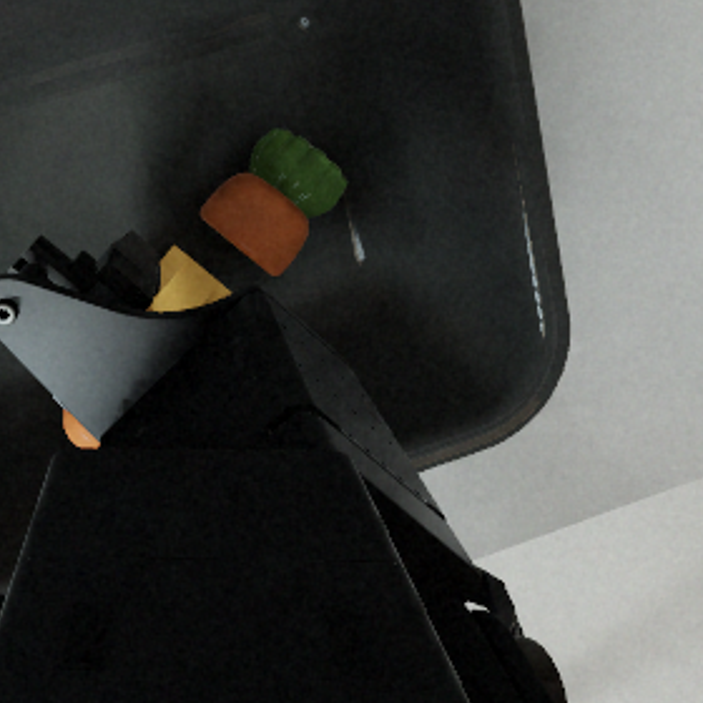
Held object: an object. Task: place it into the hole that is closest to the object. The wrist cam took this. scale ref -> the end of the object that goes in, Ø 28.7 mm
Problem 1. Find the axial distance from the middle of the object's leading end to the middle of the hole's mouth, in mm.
12 mm

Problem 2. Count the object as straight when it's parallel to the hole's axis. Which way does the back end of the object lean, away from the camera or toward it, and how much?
Toward the camera, 5 degrees.

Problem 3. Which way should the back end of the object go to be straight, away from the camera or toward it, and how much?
Away from the camera, 5 degrees.

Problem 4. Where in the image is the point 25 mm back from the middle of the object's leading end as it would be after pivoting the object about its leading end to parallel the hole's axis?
(162, 334)

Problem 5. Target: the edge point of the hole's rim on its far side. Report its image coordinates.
(236, 246)

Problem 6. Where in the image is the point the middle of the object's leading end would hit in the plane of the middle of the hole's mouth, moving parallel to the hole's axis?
(235, 245)

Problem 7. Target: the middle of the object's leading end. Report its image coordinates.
(210, 275)

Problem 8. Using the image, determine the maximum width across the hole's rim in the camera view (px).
86 px

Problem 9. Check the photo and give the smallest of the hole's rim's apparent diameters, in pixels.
1 px

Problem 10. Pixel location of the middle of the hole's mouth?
(236, 246)

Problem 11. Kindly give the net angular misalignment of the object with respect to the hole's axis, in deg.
5 degrees
